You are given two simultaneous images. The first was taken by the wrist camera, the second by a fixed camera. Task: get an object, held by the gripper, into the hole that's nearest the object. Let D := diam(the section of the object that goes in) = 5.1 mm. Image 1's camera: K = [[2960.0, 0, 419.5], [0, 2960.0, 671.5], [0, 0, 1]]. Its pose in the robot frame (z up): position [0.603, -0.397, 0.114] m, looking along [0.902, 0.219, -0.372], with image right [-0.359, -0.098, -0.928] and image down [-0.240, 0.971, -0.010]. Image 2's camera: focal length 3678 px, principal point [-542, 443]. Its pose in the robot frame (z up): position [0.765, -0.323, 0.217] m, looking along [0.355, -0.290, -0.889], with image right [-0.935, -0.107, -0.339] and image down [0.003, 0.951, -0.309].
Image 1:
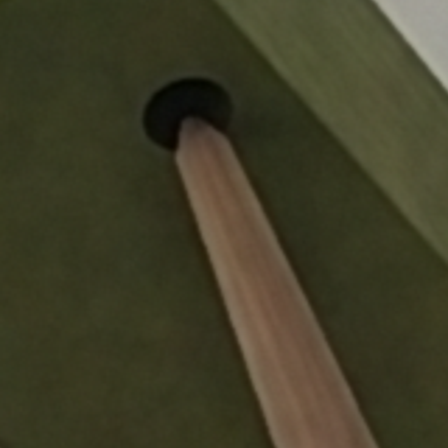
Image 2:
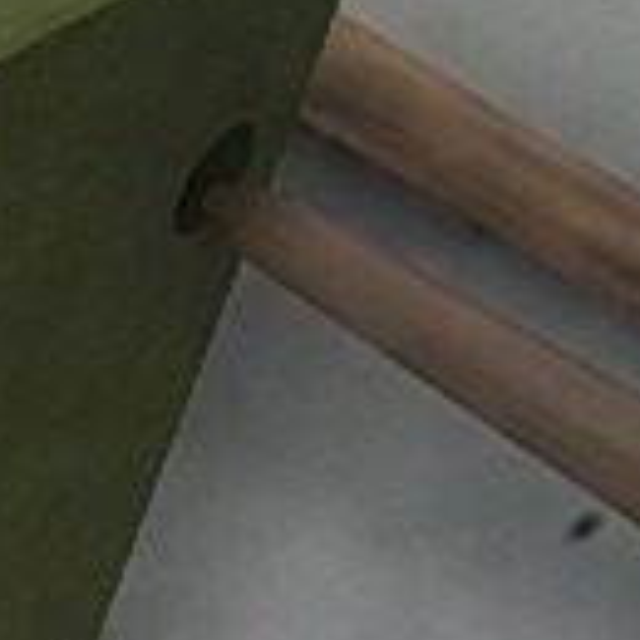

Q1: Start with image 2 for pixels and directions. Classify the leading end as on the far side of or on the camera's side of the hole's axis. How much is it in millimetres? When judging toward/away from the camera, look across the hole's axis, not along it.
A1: far side, 0.2 mm

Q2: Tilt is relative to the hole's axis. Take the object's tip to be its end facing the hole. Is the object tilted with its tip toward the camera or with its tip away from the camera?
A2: It's tilted 4° with its tip toward the camera.

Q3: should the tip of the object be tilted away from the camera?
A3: yes

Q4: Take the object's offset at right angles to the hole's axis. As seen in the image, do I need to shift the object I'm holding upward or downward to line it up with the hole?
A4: upward

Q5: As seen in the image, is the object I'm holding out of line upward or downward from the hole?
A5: downward
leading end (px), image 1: [191, 123]
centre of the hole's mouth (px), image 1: [187, 114]
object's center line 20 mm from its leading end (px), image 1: [273, 323]
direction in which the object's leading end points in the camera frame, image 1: [-0.30, -0.73, 0.61]
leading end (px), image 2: [210, 194]
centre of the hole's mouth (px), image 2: [214, 179]
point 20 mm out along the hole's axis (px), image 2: [575, 405]
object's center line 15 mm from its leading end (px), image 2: [483, 362]
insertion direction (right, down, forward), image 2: [-0.71, -0.54, 0.46]
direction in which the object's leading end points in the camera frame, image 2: [-0.74, -0.54, 0.40]
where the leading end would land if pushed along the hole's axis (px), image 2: [207, 192]
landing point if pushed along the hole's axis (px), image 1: [190, 122]

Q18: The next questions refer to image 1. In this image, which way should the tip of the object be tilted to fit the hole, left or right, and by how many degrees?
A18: Right, 4 degrees

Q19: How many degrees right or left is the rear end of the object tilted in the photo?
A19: 4° right.
